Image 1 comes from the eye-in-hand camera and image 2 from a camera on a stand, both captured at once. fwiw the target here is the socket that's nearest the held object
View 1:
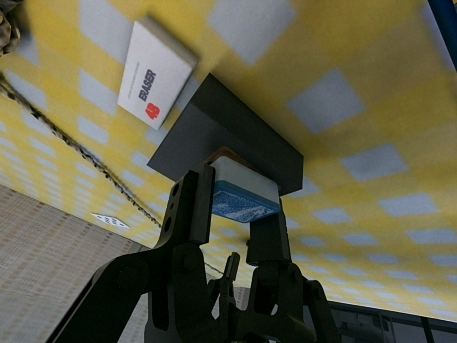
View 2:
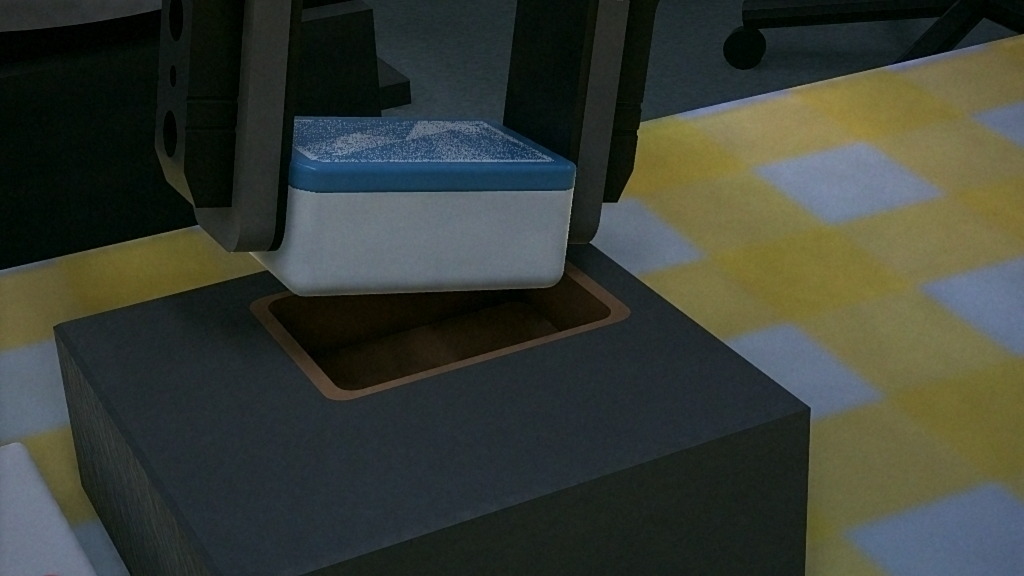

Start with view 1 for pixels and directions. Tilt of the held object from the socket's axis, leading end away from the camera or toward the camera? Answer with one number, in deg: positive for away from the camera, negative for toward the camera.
-2
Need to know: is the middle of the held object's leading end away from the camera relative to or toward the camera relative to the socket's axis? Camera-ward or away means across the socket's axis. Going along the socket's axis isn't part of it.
toward
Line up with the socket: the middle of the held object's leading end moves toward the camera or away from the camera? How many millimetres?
away, 6.9 mm
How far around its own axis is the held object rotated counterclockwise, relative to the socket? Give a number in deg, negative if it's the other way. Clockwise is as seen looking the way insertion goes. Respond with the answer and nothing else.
-2
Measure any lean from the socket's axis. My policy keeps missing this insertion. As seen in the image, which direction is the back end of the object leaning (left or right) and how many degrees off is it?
Right, 14 degrees
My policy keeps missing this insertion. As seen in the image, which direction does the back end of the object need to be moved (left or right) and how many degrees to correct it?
Left, 14 degrees
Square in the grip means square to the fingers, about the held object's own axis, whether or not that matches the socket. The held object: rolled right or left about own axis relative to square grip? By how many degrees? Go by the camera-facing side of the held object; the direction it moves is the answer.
0°
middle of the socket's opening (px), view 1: [237, 178]
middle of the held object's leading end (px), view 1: [235, 179]
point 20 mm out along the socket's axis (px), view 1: [229, 204]
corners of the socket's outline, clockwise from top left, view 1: [199, 169], [225, 148], [278, 187], [246, 200]
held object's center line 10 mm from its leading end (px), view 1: [235, 194]
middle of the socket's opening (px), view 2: [437, 308]
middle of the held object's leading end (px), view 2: [392, 264]
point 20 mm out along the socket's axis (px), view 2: [428, 185]
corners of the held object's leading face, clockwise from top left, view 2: [224, 238], [477, 233], [564, 291], [292, 301]
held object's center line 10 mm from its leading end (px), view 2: [398, 199]
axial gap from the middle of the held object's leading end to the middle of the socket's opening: 6.1 mm
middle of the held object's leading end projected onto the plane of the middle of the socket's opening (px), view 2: [395, 301]
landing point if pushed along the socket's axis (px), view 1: [237, 171]
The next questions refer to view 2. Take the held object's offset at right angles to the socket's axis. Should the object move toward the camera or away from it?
toward
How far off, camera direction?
3.5 mm too far from the camera.
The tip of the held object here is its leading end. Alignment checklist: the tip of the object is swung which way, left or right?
left
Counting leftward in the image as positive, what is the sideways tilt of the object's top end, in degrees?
-10°
